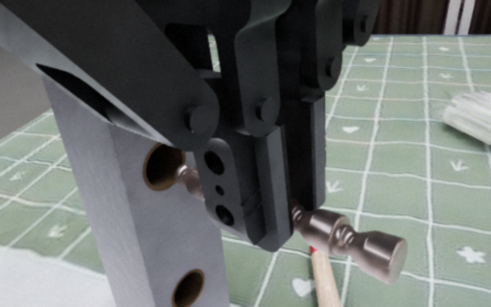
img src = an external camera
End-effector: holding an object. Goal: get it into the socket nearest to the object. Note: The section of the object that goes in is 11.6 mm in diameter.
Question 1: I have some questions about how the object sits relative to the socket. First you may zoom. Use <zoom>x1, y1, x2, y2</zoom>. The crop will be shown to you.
<zoom>110, 120, 210, 220</zoom>
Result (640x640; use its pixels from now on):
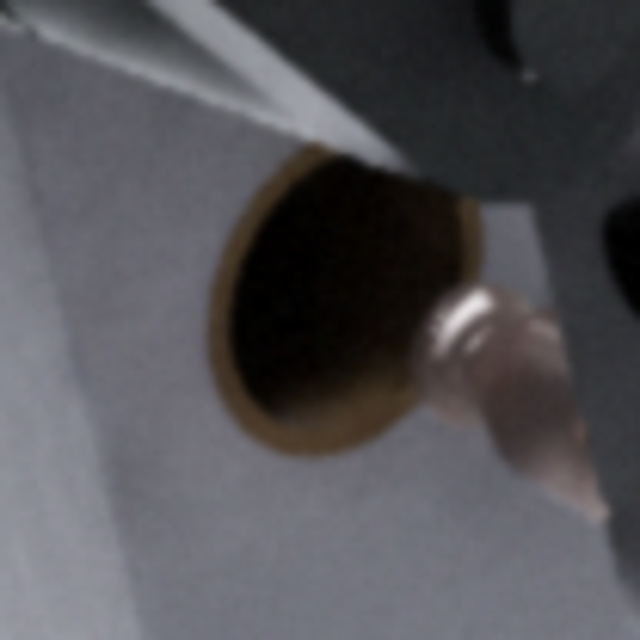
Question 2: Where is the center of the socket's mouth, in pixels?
[352, 291]
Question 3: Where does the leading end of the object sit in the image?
[460, 349]
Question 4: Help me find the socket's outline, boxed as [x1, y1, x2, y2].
[229, 147, 464, 432]
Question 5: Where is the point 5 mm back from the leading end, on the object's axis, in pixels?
[519, 372]
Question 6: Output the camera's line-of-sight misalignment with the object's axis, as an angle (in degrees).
44°
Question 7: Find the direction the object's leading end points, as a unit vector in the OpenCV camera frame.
[-0.75, -0.23, 0.62]
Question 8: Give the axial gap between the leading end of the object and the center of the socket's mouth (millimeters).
5.5 mm
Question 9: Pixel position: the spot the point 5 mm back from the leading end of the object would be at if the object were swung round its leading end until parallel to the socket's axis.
[521, 376]
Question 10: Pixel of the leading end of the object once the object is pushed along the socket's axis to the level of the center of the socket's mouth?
[396, 319]
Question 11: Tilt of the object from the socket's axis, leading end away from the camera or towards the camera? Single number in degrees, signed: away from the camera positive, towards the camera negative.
3
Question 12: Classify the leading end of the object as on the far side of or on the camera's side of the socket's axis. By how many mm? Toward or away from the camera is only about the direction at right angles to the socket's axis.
Far side, 4.2 mm
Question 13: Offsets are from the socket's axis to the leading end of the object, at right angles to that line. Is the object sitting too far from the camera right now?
Yes
